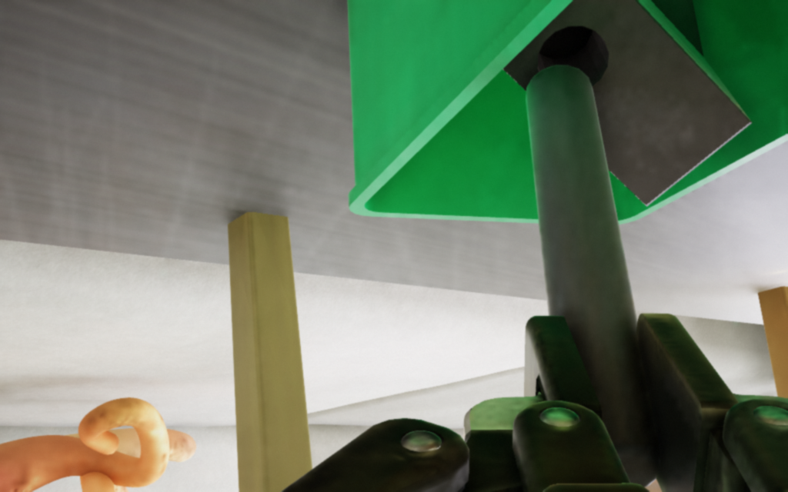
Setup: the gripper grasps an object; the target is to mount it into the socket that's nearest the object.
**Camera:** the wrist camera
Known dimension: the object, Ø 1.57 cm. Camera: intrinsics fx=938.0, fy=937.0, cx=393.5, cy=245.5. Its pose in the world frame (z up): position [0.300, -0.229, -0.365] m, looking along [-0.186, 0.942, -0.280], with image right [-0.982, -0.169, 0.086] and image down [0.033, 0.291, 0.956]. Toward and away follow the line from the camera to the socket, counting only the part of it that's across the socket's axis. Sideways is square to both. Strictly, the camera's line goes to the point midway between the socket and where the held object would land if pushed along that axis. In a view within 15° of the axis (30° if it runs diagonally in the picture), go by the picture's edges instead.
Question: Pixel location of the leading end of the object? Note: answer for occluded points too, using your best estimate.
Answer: (558, 89)
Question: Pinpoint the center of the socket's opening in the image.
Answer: (573, 60)
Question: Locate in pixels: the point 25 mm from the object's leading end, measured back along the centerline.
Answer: (568, 155)
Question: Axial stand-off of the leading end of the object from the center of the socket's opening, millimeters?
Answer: 6 mm
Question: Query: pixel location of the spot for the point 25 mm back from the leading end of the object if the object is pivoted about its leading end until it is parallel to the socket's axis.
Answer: (572, 132)
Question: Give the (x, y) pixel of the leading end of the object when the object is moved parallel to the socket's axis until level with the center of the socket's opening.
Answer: (555, 80)
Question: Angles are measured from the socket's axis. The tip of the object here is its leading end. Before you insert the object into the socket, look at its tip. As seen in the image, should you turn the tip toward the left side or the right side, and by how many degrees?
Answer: The left side, 6 degrees
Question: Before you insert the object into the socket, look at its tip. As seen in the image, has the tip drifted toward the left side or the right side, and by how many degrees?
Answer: The right side, 6 degrees
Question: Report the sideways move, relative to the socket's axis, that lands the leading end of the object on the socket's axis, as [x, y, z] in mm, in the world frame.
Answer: [-3.4, -4.5, -3.0]
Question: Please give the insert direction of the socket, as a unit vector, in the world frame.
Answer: [-0.20, 0.65, -0.73]
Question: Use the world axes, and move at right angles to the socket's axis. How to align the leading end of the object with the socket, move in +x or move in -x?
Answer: -x
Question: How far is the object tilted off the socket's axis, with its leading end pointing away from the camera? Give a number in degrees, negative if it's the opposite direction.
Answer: -13
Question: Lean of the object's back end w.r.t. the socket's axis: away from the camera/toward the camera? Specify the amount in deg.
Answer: Away, 13°
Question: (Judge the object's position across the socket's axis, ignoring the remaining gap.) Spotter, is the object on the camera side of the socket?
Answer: No
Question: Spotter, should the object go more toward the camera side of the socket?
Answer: Yes
